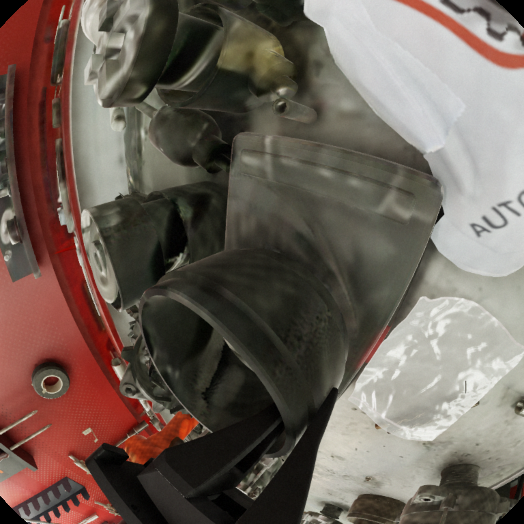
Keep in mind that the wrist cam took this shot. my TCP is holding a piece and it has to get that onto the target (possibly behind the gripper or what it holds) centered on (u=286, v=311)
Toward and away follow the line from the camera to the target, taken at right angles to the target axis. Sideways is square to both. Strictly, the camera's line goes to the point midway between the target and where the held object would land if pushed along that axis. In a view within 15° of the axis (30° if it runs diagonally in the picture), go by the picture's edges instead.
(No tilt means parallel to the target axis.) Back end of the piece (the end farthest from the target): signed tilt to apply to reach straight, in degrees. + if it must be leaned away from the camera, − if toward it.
3°
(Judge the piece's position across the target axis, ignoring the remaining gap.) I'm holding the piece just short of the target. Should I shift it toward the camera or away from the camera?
I should shift it toward the camera.
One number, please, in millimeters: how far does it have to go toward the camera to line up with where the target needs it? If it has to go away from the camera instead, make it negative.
+16.1 mm
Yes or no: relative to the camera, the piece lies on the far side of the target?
Yes
